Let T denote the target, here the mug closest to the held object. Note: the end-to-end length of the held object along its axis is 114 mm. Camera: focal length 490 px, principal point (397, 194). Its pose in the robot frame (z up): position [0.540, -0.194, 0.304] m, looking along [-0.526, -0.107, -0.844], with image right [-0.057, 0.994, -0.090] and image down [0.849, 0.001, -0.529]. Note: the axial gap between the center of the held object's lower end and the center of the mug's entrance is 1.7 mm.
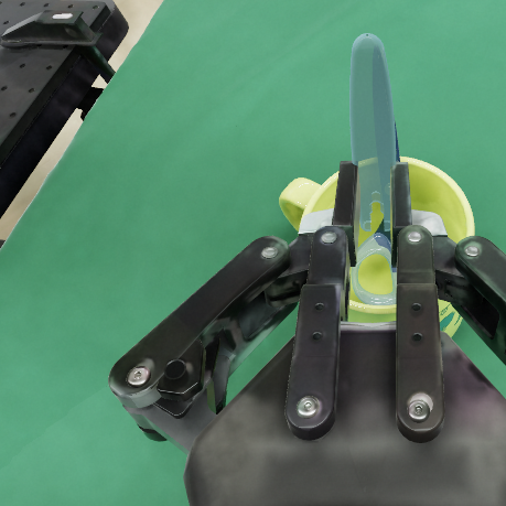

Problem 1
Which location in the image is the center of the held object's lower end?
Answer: (377, 225)
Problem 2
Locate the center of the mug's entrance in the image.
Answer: (384, 226)
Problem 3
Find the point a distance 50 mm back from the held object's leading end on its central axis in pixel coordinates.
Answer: (374, 165)
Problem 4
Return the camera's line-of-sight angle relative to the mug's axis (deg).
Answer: 29°
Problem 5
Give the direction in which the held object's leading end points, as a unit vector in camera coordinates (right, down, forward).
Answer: [-0.01, 0.53, 0.85]
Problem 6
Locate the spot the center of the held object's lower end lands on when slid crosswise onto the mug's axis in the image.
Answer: (384, 224)
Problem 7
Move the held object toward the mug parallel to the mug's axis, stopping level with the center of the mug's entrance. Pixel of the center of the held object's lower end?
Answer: (378, 227)
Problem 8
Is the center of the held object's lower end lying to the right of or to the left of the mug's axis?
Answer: left
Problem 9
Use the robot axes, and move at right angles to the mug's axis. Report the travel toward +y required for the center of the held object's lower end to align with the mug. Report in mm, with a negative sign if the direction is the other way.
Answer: 3.3
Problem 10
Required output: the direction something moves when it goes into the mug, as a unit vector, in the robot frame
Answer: [0.00, 0.00, -1.00]
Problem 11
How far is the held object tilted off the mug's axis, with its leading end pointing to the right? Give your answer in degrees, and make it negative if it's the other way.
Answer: -6
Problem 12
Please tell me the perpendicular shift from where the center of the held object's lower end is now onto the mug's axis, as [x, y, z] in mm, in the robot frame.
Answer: [-0.8, 3.3, 0.0]
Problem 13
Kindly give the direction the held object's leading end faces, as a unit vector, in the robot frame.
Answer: [0.01, -0.10, -0.99]
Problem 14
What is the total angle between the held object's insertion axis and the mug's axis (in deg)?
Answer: 6°
